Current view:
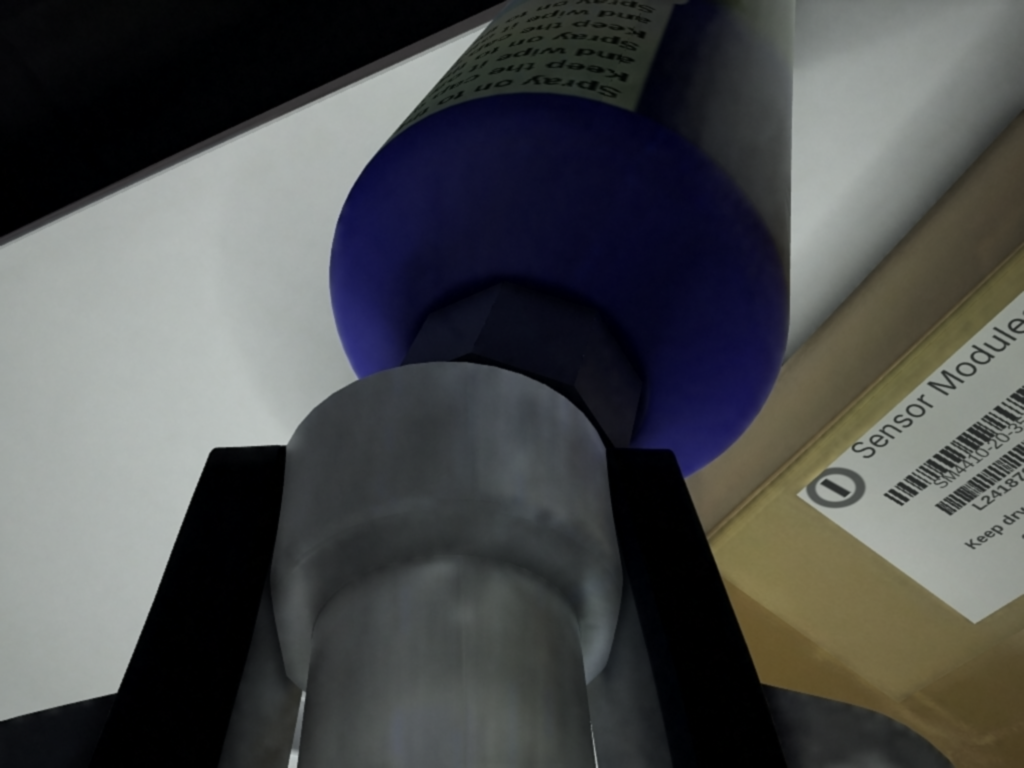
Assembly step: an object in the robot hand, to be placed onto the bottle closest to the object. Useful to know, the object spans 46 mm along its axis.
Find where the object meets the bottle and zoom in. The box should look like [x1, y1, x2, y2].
[150, 208, 710, 768]
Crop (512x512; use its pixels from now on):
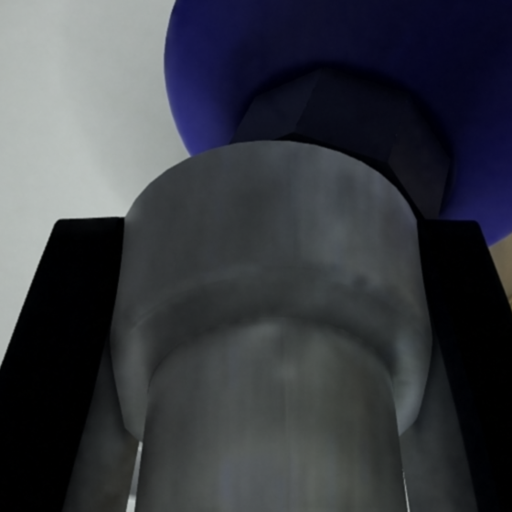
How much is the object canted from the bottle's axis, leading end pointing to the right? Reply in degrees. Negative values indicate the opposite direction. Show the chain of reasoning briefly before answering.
Leading end at [271, 257]
20 mm back along its center line: [272, 440]
If it were straight, that would be at [198, 432]
The difference has a component of 71.6 px to the right
At about 12.82 px/mm, that's 71.6 / 12.82 = 5.6 mm
Its tail end leans asin(5.6 / 20) = 16° that way, so its leading end points to the left
So: -16
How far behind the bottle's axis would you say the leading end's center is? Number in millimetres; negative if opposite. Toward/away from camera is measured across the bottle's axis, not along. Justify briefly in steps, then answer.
Leading end at [271, 257], bottle at [316, 230]
Gap along the axis ≈ 4.5 mm
Pushed straight on, it lands at [284, 227]
Its miss has a component of 9.0 px away from the viewer
Scale that way ≈ 7.12 px/mm
Offset = 9.0 / 7.12 = 1.3 mm
So: 1.3
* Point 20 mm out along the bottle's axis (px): [256, 392]
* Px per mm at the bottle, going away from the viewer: 7.2
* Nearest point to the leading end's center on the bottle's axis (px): [305, 261]
